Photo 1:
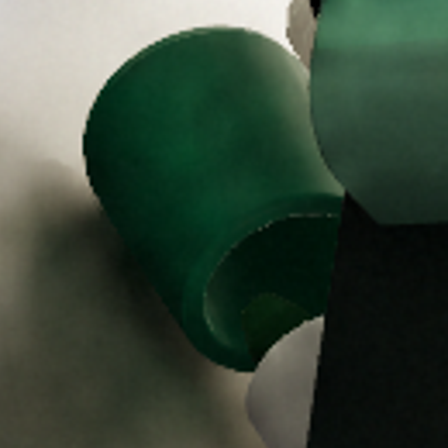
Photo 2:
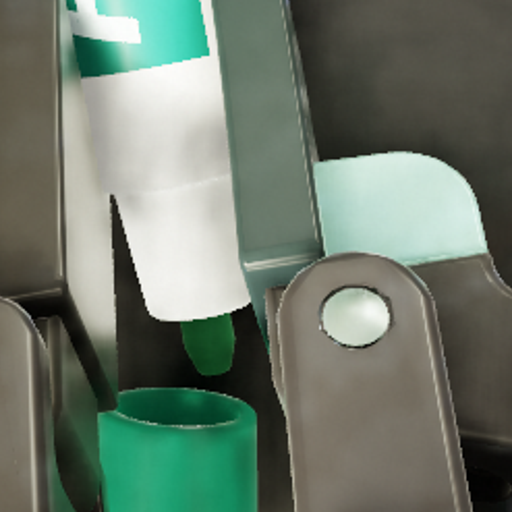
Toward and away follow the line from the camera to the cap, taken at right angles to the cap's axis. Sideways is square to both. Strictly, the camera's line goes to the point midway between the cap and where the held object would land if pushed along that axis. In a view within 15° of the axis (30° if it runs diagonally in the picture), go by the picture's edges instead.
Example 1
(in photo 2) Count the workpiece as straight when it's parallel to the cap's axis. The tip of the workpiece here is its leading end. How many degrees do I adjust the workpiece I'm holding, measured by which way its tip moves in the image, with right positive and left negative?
-14°
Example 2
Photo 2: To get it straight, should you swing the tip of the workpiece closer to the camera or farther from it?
closer
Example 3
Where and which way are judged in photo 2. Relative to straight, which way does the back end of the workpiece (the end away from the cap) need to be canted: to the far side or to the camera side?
Far side
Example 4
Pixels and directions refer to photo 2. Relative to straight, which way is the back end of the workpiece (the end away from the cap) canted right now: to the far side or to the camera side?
Camera side
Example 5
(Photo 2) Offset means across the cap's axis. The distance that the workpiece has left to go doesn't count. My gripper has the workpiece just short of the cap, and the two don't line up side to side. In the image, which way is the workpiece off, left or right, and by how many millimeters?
Right, 3.6 mm
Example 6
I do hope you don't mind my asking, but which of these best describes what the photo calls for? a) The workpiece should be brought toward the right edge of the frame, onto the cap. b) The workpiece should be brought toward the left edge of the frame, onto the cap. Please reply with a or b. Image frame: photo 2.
b
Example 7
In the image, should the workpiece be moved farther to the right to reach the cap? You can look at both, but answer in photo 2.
No
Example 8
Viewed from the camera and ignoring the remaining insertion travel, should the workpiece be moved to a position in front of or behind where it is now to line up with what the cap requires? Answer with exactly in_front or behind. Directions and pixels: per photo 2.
in_front
